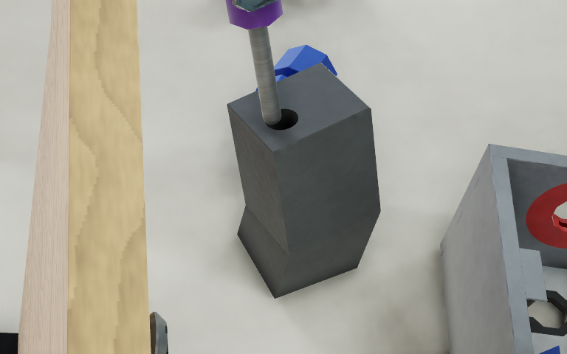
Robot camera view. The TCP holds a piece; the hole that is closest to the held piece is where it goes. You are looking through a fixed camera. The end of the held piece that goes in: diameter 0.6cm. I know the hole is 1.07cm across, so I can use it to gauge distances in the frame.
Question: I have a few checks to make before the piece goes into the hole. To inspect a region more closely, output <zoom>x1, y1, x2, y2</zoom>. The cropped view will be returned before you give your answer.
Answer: <zoom>220, 40, 360, 180</zoom>
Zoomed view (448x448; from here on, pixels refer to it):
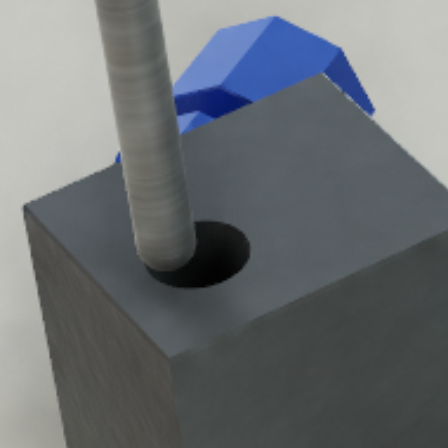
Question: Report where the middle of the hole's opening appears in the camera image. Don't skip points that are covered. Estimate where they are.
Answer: [197, 254]
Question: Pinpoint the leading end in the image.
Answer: [169, 264]
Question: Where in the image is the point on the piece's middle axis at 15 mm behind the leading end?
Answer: [150, 145]
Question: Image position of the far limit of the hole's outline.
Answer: [192, 221]
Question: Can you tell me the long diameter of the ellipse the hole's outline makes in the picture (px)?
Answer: 107
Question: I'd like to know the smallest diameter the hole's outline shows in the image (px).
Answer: 67
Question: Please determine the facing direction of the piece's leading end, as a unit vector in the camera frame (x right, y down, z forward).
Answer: [0.12, 0.75, 0.65]
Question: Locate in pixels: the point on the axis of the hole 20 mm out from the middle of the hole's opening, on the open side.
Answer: [173, 95]
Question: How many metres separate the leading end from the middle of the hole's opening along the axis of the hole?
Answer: 0.0010 m
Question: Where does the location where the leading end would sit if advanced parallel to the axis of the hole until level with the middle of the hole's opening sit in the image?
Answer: [171, 272]
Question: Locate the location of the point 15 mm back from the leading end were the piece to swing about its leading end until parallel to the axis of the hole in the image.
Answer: [150, 145]
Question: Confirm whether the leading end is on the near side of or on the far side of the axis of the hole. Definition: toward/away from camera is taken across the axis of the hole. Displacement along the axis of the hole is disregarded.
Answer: Near side
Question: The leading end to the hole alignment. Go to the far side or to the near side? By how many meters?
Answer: 0.0022 m to the far side
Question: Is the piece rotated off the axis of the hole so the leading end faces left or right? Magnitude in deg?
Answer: 0°
